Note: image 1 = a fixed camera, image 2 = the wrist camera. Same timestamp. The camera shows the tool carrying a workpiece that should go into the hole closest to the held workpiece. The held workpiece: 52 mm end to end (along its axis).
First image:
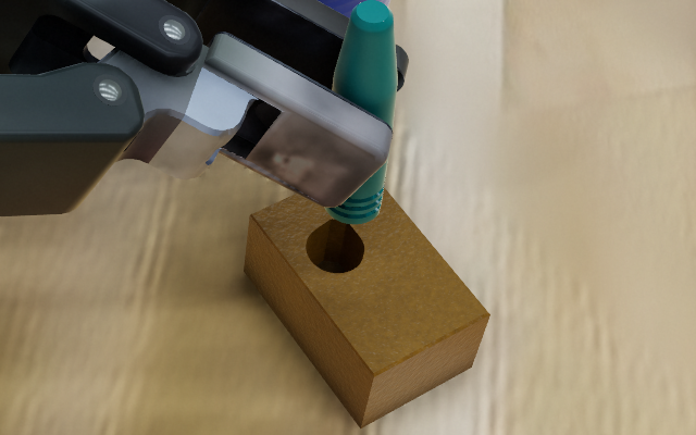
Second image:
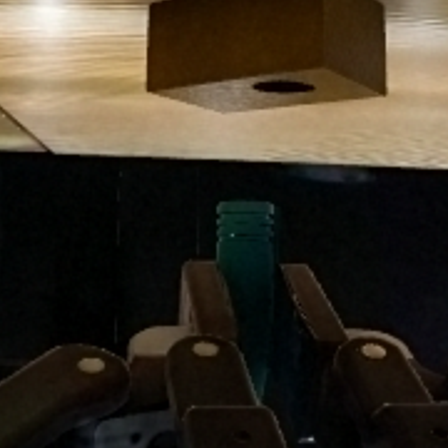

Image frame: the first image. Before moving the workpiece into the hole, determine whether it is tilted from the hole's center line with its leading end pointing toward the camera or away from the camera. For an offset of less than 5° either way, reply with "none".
none

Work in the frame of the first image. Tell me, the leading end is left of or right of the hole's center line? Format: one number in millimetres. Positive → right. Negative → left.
1.7

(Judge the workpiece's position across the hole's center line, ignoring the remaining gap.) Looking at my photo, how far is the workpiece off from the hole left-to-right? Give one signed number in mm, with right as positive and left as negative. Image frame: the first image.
+1.7 mm

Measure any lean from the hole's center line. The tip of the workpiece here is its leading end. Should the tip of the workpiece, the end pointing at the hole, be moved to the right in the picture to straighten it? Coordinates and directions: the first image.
No

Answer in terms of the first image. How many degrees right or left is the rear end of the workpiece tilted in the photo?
3° left.

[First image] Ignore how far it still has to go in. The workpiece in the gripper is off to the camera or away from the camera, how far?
To the camera, 7.2 mm.

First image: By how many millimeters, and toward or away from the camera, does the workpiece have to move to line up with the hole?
7.2 mm away from the camera.

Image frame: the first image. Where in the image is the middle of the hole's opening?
(335, 245)

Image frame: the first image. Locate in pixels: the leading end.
(353, 199)

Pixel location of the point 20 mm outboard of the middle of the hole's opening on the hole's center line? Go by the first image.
(346, 188)

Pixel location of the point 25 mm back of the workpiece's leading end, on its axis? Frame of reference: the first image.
(362, 115)

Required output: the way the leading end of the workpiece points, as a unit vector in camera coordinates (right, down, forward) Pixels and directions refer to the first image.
[-0.06, 0.61, 0.79]

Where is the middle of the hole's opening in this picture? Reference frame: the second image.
(284, 87)

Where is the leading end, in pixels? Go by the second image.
(248, 203)

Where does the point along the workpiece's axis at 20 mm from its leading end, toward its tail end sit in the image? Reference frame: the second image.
(245, 296)

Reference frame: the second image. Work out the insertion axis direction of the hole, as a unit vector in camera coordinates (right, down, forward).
[0.05, -0.99, 0.09]

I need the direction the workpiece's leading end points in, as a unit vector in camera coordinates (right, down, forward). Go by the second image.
[0.05, -0.99, 0.15]

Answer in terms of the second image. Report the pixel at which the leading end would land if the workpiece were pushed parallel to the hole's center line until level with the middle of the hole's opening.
(251, 87)

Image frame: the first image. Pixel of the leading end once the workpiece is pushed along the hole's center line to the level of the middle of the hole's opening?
(338, 273)

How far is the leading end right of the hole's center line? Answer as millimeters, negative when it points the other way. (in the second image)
-7.4

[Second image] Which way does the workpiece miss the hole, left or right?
left
